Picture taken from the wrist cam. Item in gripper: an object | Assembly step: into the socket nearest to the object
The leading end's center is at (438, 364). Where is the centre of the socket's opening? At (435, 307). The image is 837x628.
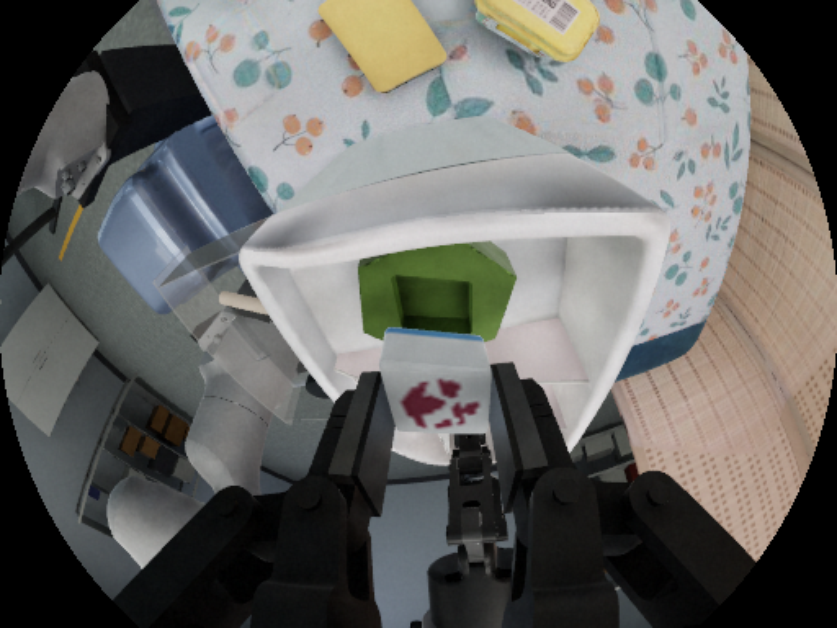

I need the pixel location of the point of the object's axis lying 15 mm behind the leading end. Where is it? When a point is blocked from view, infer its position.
(439, 396)
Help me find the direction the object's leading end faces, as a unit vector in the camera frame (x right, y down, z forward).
[0.02, -0.52, 0.86]
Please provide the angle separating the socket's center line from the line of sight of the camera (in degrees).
42.1 degrees
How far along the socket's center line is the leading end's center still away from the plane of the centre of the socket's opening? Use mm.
32.3 mm
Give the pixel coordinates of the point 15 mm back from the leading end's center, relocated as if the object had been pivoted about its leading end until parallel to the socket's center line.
(439, 402)
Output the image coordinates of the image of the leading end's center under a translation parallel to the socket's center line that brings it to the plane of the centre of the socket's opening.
(434, 302)
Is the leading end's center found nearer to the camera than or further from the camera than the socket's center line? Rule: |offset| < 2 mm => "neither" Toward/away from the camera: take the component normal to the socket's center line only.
nearer
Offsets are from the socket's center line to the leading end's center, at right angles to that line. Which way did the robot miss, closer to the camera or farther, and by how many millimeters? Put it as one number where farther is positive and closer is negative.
-3.2 mm
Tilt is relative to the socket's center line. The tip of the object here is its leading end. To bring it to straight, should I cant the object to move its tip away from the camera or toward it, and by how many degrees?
Tip toward the camera, 12.1°
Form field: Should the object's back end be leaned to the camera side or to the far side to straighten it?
The back end should be leaned 12.1° to the far side.
